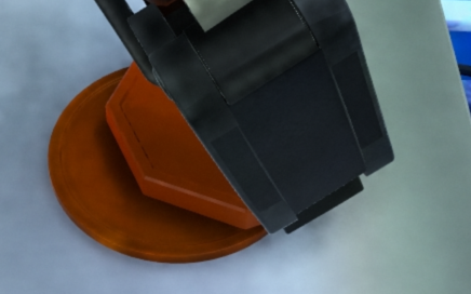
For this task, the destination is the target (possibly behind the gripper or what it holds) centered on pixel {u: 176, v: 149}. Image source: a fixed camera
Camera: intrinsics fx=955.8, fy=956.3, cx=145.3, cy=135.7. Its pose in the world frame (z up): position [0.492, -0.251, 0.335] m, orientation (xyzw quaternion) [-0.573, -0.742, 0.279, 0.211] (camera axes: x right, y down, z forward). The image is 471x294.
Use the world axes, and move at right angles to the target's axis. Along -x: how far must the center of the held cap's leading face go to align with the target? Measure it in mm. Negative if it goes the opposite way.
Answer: -10
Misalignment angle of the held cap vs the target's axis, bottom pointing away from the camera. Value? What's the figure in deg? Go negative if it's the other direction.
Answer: -1
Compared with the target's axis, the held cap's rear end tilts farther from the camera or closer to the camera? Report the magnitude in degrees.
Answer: 1 degree farther
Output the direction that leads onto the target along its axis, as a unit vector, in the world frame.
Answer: [0.00, 0.00, -1.00]
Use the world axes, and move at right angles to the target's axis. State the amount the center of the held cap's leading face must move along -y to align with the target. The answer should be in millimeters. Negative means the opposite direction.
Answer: +14
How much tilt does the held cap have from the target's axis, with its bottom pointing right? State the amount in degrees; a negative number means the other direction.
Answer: +1
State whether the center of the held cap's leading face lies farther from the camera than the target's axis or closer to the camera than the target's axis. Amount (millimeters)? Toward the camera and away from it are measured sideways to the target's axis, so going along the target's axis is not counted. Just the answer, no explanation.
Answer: 8 mm farther
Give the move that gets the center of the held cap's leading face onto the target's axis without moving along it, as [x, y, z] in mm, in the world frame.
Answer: [10.1, -14.0, 0.0]
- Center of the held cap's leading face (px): [237, 123]
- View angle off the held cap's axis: 43 degrees
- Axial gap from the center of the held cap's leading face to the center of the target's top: 3 mm
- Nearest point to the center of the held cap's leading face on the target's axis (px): [176, 142]
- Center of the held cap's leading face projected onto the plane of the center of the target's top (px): [236, 131]
